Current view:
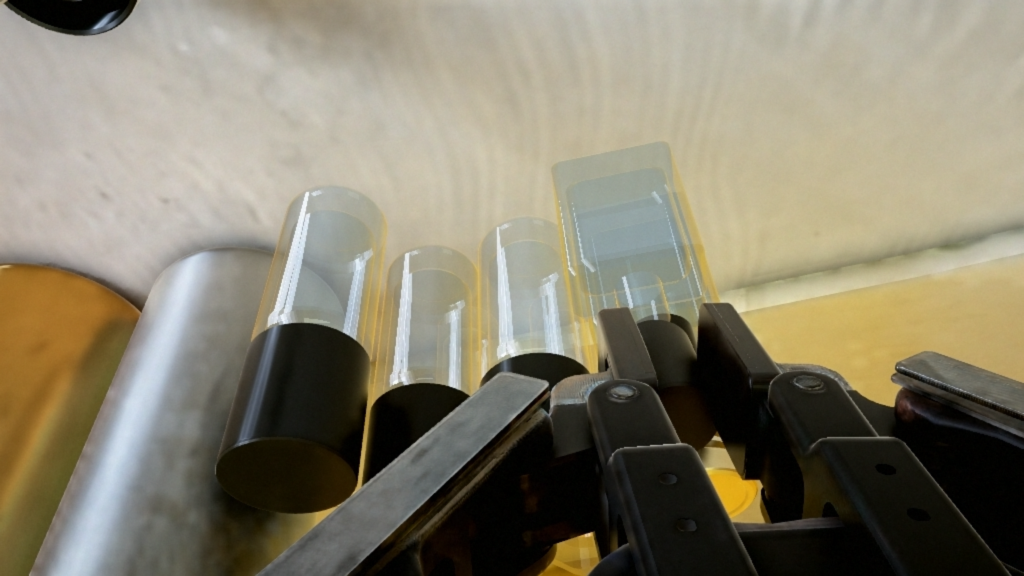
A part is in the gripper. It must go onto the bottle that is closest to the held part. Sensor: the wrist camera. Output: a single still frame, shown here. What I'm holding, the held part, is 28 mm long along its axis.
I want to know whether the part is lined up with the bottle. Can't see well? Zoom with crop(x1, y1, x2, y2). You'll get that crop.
crop(540, 210, 800, 470)
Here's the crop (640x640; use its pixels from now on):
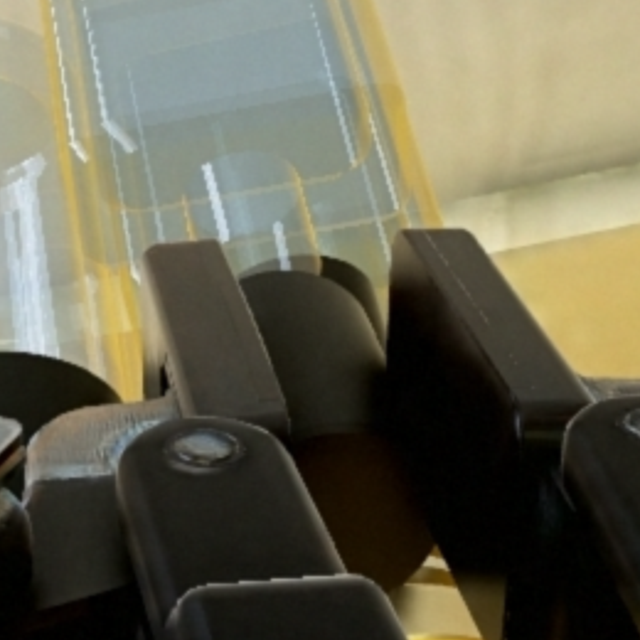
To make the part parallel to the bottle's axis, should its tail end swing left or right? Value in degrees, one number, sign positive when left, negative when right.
4
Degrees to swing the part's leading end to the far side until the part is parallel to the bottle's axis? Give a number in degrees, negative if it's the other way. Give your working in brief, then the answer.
If it were straight, the part would be seen about 51° from end-on
It's seen about 34° from end-on
Its tail end leans 51 - 34 = 17° to the near side, so its leading end points to the far side
Final answer: -17
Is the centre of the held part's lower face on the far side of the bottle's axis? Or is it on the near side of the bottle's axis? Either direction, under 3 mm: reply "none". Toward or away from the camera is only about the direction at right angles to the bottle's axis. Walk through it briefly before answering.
Leading end at (276, 355), bottle at (259, 273)
Gap along the axis ≈ 8.8 mm
Pushed straight on, it lands at (261, 289)
Its miss has a component of 16.0 px to the far side
Scale that way ≈ 6.57 px/mm
Offset = 16.0 / 6.57 = 2.4 mm
Final answer: none
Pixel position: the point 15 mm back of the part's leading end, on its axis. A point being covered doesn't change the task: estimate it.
(305, 441)
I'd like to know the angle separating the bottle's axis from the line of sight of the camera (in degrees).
48
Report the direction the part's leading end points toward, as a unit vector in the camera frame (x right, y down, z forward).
[-0.02, -0.45, 0.89]
